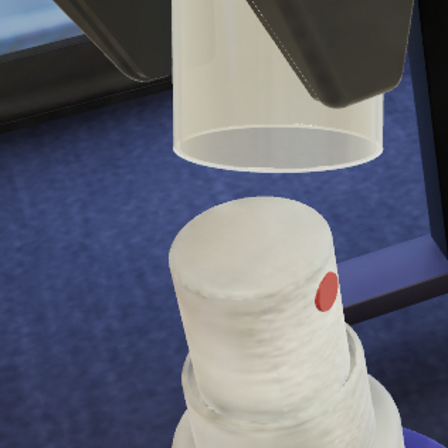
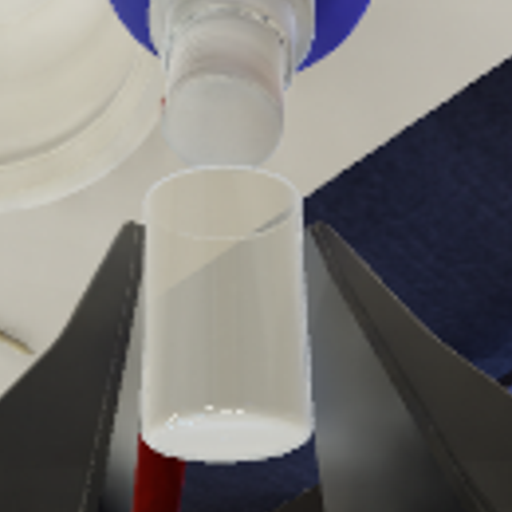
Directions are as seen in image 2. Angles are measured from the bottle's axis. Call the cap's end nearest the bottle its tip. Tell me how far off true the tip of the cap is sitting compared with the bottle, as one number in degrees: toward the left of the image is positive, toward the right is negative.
5°
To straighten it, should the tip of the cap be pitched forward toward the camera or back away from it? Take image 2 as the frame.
The tip should be pitched back away from the camera.
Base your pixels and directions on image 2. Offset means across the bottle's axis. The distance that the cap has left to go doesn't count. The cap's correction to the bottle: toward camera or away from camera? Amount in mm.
Toward camera, 8.5 mm.
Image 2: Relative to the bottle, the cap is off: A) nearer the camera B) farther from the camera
B
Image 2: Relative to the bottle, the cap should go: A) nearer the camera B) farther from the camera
A
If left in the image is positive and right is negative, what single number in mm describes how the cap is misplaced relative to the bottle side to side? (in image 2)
-0.9 mm
